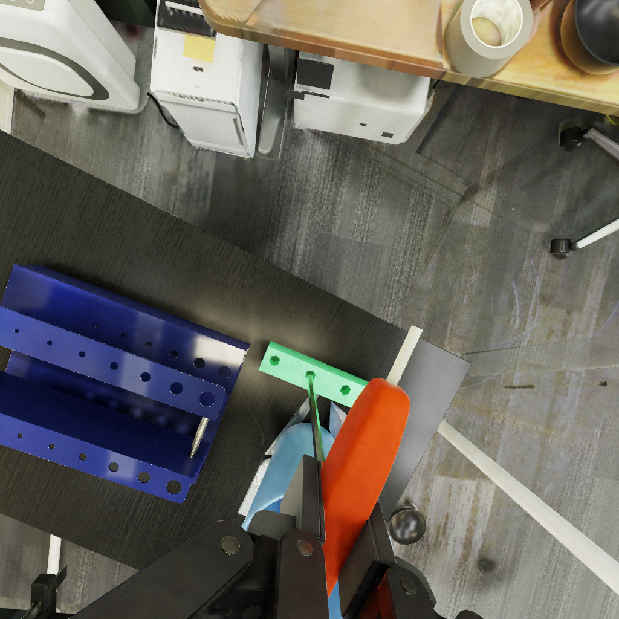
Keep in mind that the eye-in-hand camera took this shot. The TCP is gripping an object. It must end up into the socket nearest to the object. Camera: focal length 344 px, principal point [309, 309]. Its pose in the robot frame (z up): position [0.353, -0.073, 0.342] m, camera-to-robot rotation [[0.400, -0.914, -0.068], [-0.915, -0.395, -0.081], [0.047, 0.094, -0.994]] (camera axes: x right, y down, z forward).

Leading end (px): [309, 376]
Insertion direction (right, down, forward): [-0.05, -0.09, 0.99]
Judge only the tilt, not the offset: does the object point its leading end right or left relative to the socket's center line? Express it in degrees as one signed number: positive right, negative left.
-1
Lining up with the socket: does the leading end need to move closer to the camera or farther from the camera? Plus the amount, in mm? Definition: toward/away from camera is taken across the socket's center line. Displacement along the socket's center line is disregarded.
Farther, 3.4 mm
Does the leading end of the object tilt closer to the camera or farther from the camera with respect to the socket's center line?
Farther
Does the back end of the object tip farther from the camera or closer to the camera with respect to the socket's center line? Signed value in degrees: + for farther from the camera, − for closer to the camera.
-2
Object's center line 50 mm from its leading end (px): [314, 396]
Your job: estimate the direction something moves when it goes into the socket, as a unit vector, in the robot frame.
[0.00, 0.00, -1.00]
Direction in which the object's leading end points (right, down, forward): [-0.05, -0.06, 1.00]
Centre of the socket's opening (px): [310, 375]
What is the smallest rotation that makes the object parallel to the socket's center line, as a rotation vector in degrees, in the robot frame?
[0, -2, 0]
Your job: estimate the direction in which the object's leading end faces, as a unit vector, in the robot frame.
[-0.03, -0.01, -1.00]
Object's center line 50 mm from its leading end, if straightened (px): [313, 399]
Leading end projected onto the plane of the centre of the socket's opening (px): [309, 371]
